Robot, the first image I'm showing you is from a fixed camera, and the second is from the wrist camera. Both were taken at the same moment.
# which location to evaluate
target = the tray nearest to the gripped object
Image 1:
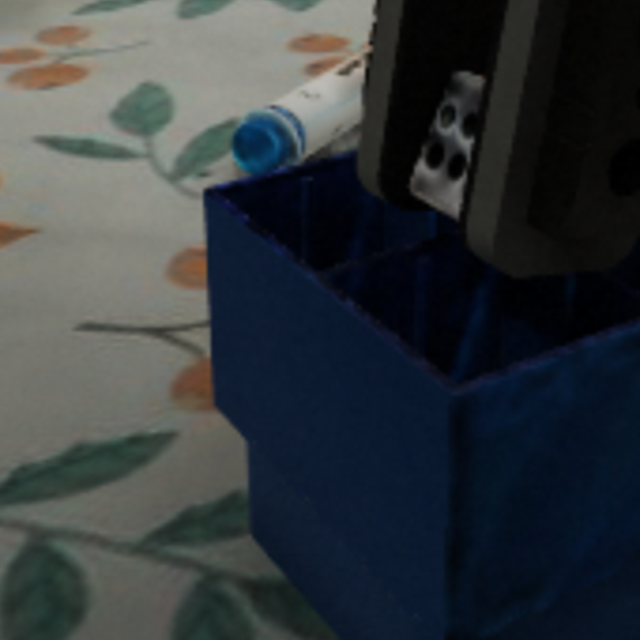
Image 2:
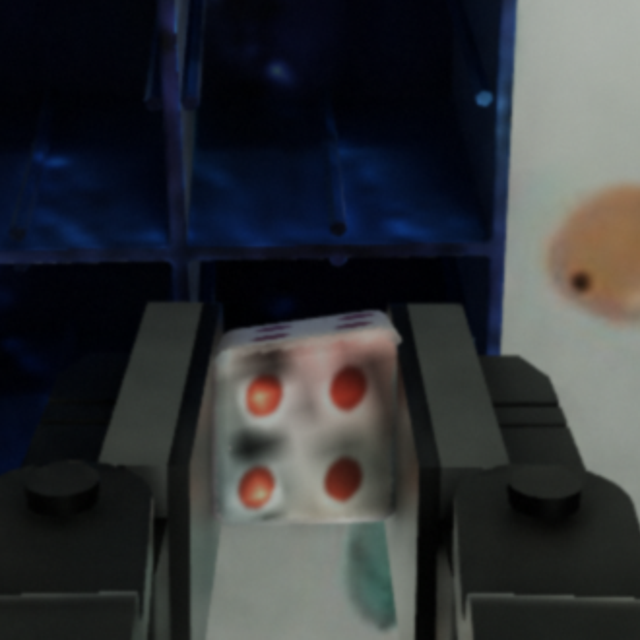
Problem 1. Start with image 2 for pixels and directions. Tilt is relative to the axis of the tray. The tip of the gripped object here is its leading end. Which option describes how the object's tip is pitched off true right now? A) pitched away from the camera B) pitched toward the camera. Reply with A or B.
A
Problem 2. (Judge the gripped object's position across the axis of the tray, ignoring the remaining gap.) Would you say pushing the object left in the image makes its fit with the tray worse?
Yes
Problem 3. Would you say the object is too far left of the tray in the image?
Yes
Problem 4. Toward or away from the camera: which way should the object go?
Away from the camera
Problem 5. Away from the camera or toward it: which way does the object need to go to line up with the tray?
away
